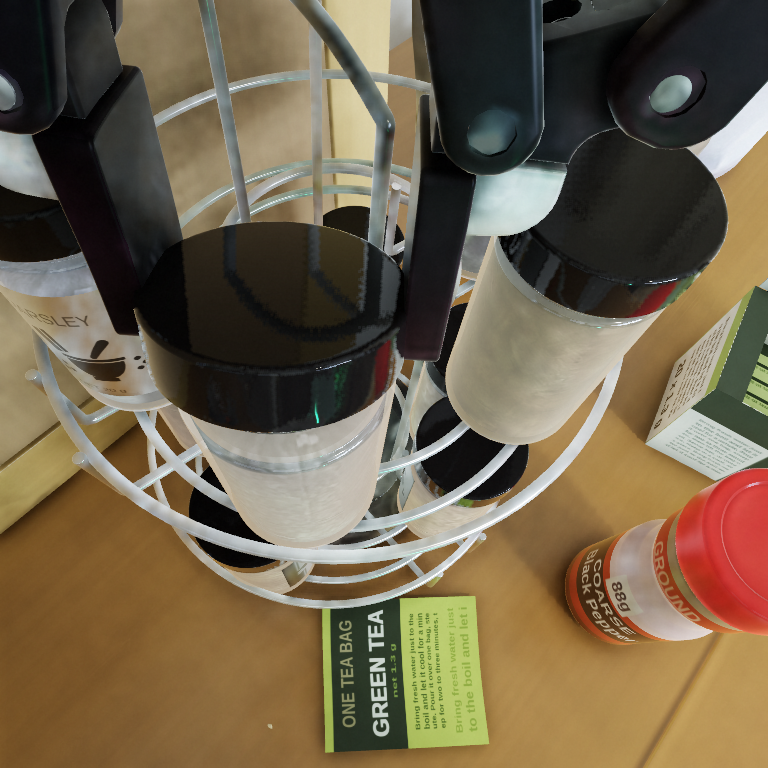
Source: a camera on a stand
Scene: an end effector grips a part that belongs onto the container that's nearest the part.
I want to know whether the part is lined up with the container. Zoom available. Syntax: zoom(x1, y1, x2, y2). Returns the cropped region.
zoom(20, 100, 490, 570)
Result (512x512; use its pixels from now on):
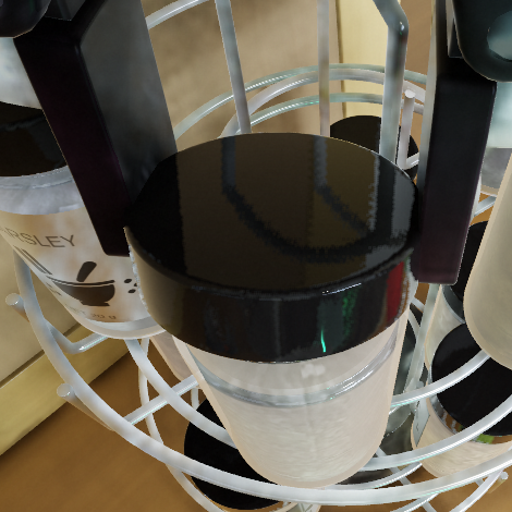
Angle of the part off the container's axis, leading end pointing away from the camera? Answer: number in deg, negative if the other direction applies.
-22
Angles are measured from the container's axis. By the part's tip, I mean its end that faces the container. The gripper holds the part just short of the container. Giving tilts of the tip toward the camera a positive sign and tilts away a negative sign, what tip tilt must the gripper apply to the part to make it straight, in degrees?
-22°
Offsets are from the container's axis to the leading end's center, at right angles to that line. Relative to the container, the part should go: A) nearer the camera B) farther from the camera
B
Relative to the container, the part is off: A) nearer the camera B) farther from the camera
A
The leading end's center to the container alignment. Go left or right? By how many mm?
right, 1 mm
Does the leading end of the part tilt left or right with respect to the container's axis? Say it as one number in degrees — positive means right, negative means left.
-5
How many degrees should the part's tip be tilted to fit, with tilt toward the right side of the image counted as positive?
5°
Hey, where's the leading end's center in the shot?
(282, 264)
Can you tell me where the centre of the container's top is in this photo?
(289, 288)
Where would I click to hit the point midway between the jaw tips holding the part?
(288, 236)
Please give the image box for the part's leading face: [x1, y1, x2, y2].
[137, 191, 419, 363]
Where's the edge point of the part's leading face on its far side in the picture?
(266, 191)
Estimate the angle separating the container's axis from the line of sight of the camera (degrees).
28°
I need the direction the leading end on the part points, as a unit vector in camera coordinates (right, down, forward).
[-0.08, 0.75, 0.66]
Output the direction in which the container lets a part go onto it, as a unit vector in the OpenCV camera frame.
[-0.07, 0.44, 0.90]
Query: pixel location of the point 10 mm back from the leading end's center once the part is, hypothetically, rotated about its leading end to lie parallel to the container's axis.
(276, 230)
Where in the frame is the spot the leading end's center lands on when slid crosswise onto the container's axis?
(285, 259)
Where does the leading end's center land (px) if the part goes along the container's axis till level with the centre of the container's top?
(287, 292)
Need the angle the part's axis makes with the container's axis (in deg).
22°
